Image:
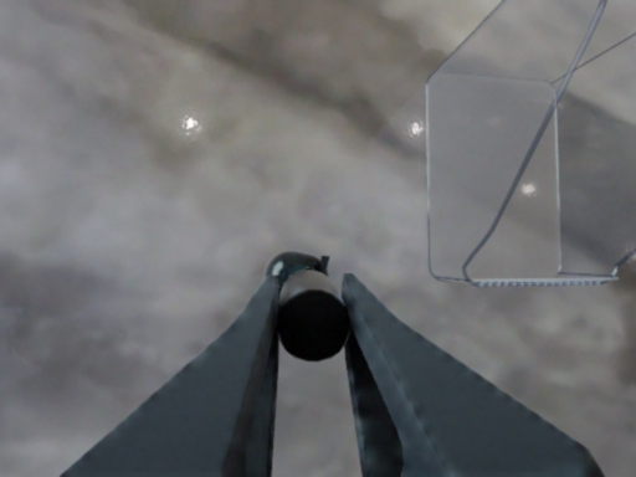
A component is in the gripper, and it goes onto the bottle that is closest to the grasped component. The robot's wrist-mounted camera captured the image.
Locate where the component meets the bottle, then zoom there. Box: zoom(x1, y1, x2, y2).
zoom(240, 220, 370, 350)
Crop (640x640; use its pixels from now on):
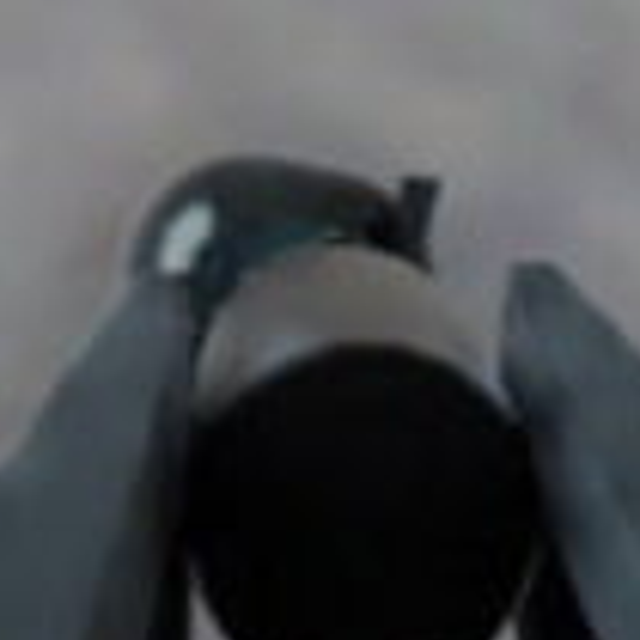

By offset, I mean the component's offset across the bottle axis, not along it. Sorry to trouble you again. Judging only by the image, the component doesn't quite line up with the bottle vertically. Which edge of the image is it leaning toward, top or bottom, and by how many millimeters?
Bottom, 3.0 mm

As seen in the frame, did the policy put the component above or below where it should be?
Below

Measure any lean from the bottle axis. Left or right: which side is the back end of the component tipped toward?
Left

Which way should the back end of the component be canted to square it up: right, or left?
It should be canted right.

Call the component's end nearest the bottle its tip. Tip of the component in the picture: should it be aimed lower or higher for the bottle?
lower

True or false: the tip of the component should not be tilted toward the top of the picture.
True
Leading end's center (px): [339, 383]
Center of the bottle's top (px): [351, 338]
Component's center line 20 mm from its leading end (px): [348, 434]
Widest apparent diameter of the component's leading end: 282 px
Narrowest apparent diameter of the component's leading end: 275 px
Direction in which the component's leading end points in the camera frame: [-0.05, -0.01, 1.00]

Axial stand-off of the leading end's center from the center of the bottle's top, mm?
Unclear when looking along the axis: probably 0 to 11 mm. A side view would help.
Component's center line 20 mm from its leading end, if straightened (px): [380, 417]
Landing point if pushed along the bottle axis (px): [333, 378]
